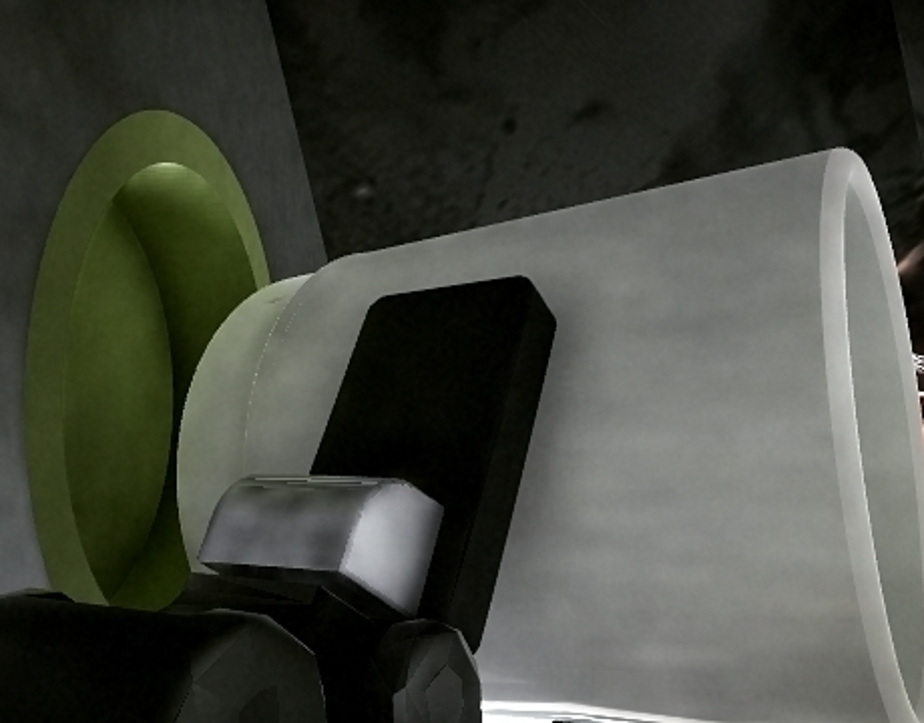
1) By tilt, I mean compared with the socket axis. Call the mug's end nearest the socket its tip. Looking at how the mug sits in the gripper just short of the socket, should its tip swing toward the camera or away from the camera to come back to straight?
Its tip should swing 23.0° toward the camera.

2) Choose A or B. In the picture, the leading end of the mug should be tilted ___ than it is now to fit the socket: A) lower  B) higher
B

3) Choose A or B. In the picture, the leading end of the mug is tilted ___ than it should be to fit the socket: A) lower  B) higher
A

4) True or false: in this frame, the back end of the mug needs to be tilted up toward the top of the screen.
False

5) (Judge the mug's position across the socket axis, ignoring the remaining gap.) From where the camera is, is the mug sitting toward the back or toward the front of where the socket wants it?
back

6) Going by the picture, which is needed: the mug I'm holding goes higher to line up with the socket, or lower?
higher

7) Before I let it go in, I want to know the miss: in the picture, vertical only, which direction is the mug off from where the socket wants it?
Down

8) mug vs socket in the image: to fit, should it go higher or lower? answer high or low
high
